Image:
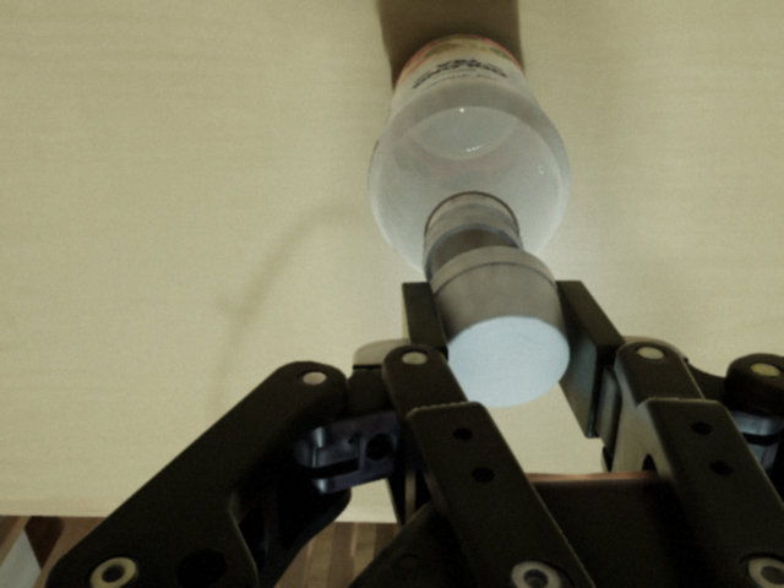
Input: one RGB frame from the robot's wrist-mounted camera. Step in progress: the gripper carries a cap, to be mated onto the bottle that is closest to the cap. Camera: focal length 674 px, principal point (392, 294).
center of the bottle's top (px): (474, 268)
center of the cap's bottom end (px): (489, 299)
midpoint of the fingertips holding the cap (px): (488, 317)
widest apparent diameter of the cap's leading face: 133 px
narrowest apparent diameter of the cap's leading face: 99 px
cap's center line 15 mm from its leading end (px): (499, 340)
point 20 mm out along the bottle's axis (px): (477, 306)
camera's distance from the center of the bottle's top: 17.4 cm
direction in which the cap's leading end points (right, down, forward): [-0.03, -0.64, 0.77]
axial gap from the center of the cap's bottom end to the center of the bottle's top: 7.7 mm
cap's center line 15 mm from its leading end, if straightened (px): (493, 329)
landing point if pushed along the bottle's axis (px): (488, 285)
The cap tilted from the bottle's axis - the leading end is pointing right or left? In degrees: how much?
4 deg left
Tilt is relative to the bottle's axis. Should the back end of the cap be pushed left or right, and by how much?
Left, 4°
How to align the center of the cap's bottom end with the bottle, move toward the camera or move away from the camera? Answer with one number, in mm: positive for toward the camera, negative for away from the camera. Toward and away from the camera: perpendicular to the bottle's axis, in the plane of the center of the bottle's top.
5.1
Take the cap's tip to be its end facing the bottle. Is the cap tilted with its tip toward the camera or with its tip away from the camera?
It's tilted 12° with its tip toward the camera.
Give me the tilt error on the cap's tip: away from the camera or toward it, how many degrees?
Toward the camera, 12°
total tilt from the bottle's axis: 13 deg
